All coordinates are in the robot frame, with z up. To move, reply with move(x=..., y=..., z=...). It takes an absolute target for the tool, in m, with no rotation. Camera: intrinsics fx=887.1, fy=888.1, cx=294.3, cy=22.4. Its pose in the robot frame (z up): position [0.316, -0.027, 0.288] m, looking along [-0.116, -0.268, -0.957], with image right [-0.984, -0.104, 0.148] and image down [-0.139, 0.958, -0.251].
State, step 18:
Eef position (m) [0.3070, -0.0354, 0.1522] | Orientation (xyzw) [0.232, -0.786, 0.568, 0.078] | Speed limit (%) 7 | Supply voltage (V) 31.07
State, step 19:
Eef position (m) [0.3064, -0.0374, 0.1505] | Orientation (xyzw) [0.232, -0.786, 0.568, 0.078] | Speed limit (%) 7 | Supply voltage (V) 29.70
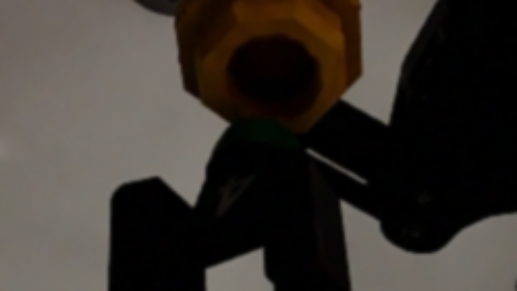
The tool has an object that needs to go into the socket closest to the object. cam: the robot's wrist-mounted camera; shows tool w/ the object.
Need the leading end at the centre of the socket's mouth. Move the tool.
move(x=0.3060, y=-0.0511, z=0.1499)
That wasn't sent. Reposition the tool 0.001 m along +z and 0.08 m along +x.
move(x=0.3864, y=-0.0374, z=0.1515)
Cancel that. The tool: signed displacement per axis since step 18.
[-0.0006, -0.0020, -0.0017]
